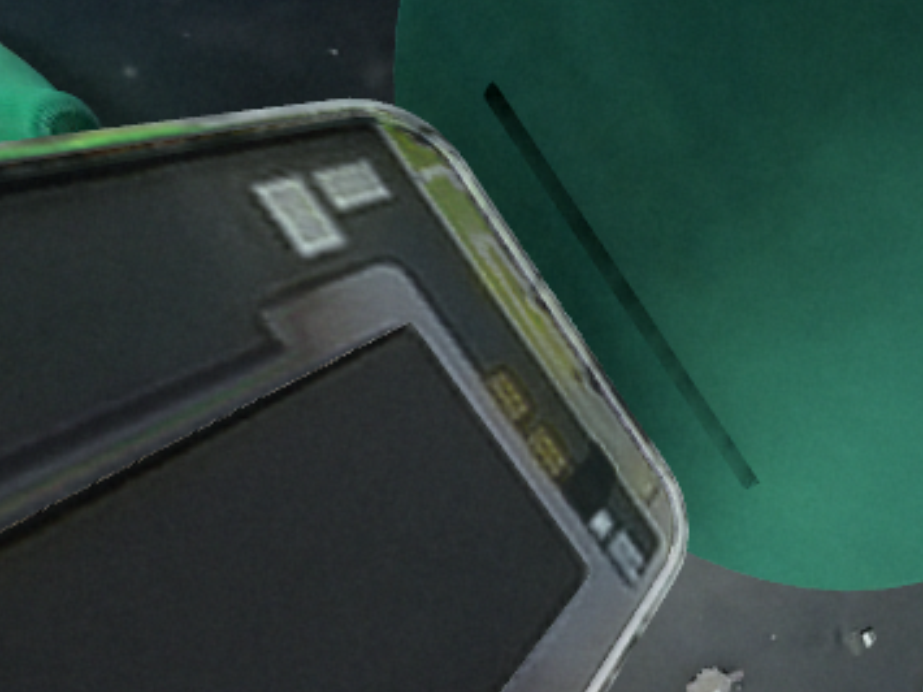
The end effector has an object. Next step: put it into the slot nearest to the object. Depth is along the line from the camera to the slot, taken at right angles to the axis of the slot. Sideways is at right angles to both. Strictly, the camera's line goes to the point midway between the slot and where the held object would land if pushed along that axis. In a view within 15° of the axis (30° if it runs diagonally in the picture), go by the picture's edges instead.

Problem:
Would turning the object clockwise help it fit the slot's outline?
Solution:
No.
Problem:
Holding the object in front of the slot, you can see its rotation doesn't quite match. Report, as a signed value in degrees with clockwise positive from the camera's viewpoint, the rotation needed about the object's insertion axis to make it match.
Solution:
-2 degrees
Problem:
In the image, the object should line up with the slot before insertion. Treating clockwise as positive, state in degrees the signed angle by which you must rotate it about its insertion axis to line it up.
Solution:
-2°
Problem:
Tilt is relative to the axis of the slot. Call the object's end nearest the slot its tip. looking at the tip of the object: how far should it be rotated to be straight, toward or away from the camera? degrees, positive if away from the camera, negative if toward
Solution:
-6°
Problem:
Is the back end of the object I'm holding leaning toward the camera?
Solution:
Yes.
